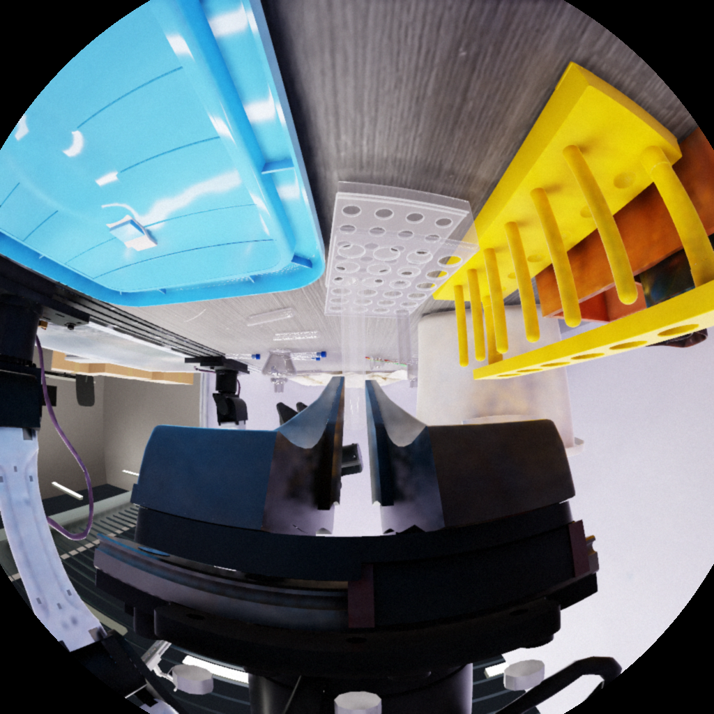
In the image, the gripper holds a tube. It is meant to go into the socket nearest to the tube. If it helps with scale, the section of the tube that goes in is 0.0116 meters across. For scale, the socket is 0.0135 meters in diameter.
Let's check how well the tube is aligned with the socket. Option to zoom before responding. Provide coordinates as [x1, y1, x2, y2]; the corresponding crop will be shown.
[280, 230, 430, 380]
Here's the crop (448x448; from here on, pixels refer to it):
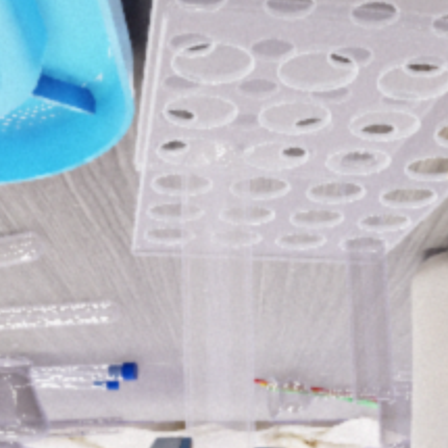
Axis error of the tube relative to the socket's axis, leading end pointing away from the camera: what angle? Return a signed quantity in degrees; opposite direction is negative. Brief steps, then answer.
If it were straight, the tube would be seen about 65° from end-on
It's seen about 79° from end-on
Its tail end leans 79 - 65 = 14° away from the camera, so its leading end points toward the camera
So: -14
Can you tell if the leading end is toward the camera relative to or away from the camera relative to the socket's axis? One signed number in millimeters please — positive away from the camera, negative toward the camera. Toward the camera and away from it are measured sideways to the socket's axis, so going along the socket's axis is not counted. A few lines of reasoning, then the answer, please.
Leading end at [214, 138], socket at [213, 64]
Gap along the axis ≈ 13.7 mm
Pushed straight in, it lands at [214, 69]
Its miss has a component of 4.7 px away from the camera
Scale that way ≈ 2.83 px/mm
Offset = 4.7 / 2.83 = 1.7 mm
So: 1.7
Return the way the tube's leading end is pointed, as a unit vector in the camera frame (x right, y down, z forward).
[-0.02, -0.99, -0.10]
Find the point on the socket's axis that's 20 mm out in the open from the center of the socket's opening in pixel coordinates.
[213, 168]
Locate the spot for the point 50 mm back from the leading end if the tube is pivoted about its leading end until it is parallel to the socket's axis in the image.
[216, 435]
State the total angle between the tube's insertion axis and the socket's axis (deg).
15 deg
